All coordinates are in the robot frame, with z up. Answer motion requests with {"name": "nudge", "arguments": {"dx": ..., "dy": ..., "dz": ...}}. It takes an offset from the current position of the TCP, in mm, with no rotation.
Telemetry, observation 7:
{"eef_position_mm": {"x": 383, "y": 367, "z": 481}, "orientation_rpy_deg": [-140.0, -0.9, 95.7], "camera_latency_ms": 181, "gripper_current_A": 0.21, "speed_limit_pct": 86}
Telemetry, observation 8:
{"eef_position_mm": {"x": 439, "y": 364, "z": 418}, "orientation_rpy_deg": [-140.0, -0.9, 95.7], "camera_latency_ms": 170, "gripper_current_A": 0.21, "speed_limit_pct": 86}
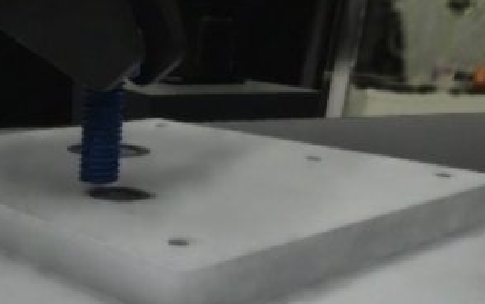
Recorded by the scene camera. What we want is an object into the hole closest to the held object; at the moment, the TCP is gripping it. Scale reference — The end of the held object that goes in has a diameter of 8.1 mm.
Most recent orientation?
[-140.0, -0.9, 95.7]

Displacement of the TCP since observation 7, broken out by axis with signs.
{"x": 56, "y": -3, "z": -63}
